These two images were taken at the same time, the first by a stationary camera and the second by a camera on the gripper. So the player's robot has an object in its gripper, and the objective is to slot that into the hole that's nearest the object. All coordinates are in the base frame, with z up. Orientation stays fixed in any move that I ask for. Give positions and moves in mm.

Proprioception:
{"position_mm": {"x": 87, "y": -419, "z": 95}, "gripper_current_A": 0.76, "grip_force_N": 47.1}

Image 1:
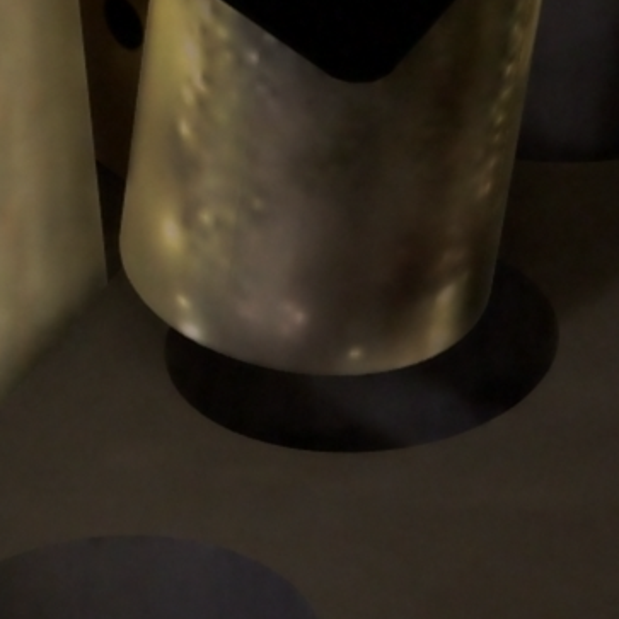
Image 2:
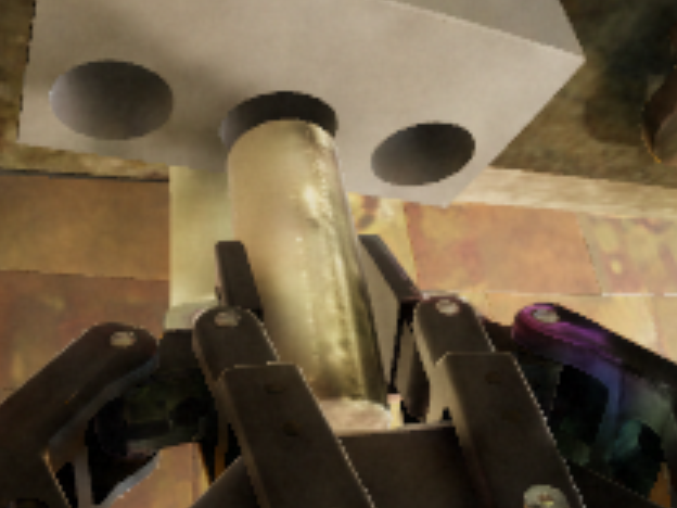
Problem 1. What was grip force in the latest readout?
47.1 N
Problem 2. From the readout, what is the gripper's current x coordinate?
87
